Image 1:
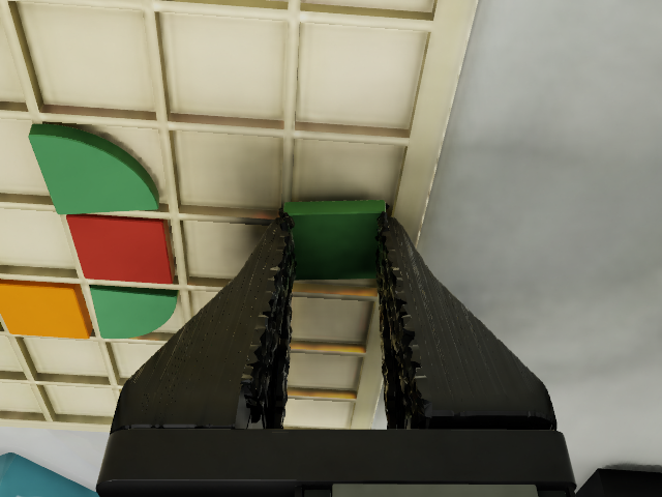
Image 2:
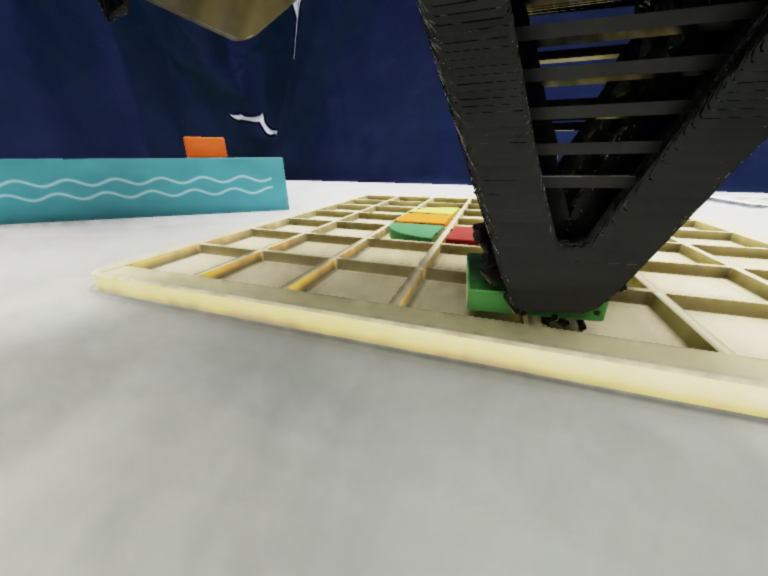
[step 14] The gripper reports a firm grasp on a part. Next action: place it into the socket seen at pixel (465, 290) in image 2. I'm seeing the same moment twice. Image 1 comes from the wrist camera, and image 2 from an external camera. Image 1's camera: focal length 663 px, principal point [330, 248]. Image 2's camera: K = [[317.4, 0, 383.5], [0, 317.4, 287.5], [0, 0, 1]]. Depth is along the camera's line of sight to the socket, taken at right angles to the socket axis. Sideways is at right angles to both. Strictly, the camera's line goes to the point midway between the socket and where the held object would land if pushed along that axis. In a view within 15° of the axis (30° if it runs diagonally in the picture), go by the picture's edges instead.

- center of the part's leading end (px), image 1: [335, 235]
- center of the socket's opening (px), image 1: [335, 263]
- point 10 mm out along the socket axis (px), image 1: [335, 290]
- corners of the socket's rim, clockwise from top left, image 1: [288, 226], [390, 233], [377, 297], [286, 291]
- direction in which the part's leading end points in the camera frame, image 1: [0.00, -0.73, 0.68]
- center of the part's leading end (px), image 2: [522, 290]
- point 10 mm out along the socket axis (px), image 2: [469, 251]
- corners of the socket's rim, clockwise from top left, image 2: [423, 268], [522, 278], [529, 325], [396, 305]
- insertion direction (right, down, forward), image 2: [0.01, 0.92, 0.38]
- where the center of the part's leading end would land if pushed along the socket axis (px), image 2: [521, 295]
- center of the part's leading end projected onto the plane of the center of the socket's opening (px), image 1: [336, 231]

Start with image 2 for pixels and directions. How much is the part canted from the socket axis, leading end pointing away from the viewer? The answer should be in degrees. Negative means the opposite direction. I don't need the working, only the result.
1.3

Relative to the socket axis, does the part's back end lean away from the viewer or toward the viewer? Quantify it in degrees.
toward, 1.3 degrees

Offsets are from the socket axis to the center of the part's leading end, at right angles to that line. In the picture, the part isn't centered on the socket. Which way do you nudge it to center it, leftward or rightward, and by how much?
Leftward, 12.9 mm

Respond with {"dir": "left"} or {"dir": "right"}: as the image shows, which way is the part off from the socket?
{"dir": "right"}

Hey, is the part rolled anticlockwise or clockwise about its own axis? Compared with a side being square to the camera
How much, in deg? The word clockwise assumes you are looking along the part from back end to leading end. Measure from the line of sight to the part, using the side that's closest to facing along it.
anticlockwise, 12.0 degrees

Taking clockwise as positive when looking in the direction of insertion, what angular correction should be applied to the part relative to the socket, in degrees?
6.1°
